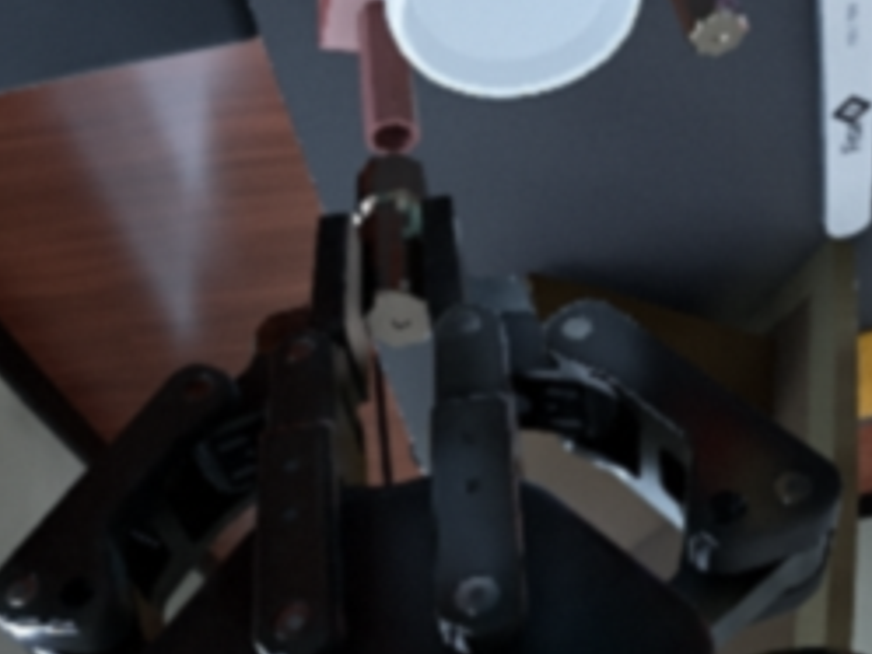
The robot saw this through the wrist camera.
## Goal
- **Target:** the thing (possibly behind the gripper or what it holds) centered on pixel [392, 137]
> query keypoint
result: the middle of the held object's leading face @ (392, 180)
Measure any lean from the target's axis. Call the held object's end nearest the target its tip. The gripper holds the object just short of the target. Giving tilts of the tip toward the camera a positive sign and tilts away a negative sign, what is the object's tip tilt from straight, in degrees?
-15°

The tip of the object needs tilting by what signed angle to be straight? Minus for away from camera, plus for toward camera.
+15°

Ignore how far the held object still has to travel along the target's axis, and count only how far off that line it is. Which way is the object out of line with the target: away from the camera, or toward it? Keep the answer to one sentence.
It is out of line away from the camera.

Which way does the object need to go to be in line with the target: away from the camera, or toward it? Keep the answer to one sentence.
It needs to go toward the camera.

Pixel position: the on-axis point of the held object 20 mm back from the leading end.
(395, 233)

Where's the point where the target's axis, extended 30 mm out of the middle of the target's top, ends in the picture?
(402, 239)

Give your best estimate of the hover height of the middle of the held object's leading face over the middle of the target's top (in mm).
9.9

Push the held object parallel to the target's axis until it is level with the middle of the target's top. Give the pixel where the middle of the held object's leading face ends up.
(389, 148)

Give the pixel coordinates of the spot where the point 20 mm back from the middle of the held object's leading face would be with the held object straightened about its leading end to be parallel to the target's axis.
(398, 249)
